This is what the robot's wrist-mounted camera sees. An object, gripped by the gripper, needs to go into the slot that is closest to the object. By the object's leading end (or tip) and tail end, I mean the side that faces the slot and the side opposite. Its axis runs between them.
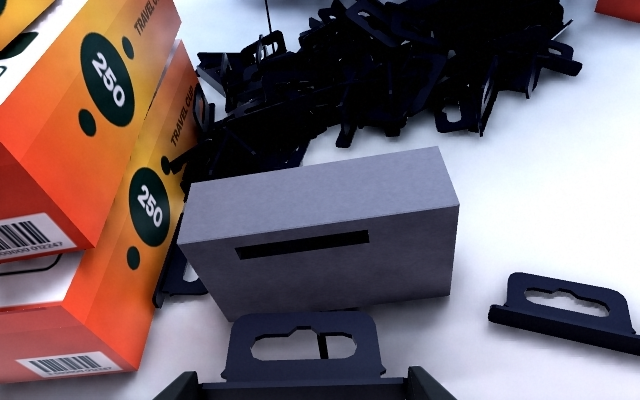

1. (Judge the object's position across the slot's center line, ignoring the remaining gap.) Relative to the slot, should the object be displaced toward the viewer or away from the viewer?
Away from the viewer
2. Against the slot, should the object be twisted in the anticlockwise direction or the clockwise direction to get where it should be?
anticlockwise
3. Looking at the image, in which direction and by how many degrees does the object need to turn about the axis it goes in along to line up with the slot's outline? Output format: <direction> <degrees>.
counterclockwise 10
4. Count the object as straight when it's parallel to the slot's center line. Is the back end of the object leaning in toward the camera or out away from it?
toward
